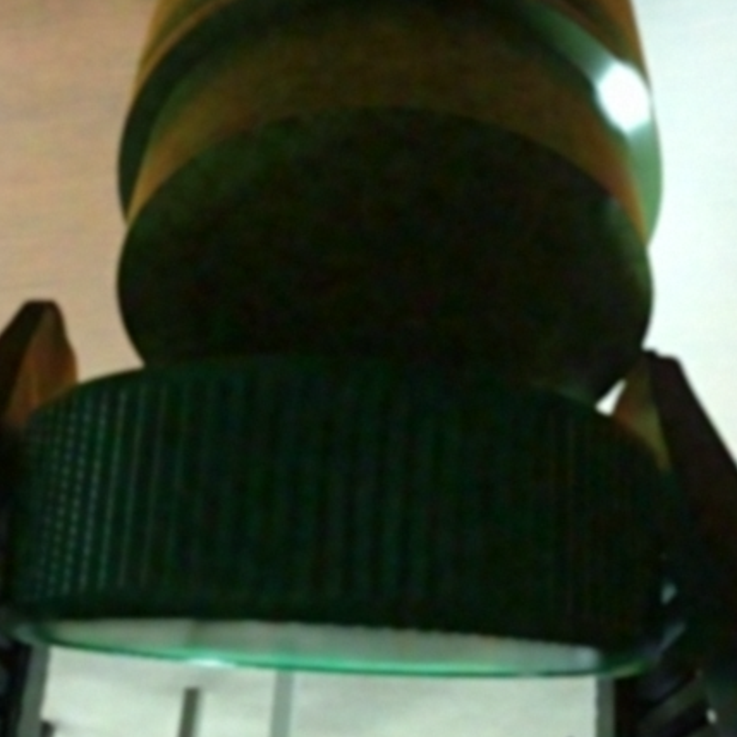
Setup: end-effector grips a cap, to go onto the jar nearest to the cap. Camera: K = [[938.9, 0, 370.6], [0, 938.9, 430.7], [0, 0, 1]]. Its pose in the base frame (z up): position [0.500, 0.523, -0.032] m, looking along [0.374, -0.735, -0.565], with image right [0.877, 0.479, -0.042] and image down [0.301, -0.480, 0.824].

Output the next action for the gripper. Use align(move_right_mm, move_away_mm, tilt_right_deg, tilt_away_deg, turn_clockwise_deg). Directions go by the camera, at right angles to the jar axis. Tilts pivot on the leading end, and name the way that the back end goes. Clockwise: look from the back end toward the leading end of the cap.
align(3.7, -6.9, 0, -17, 0)
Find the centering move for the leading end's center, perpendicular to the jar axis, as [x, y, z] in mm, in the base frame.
[0.2, 7.8, 0.0]
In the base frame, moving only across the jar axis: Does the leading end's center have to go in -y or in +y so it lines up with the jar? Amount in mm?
+y, 7.8 mm
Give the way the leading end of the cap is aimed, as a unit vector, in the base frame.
[-0.13, 0.26, -0.96]
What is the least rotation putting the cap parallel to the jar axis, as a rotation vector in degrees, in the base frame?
[-15, -8, 0]
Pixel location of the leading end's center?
(343, 470)
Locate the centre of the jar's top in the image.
(383, 333)
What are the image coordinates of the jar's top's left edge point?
(116, 317)
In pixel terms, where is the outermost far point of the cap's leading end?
(343, 531)
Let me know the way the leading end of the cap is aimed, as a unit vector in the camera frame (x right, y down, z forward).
[0.05, -0.95, 0.30]
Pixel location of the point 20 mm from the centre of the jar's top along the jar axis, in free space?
(377, 484)
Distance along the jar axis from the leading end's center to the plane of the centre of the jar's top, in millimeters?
14.3 mm
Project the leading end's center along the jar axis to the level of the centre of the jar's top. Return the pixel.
(350, 368)
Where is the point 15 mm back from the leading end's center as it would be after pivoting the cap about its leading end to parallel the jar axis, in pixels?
(334, 595)
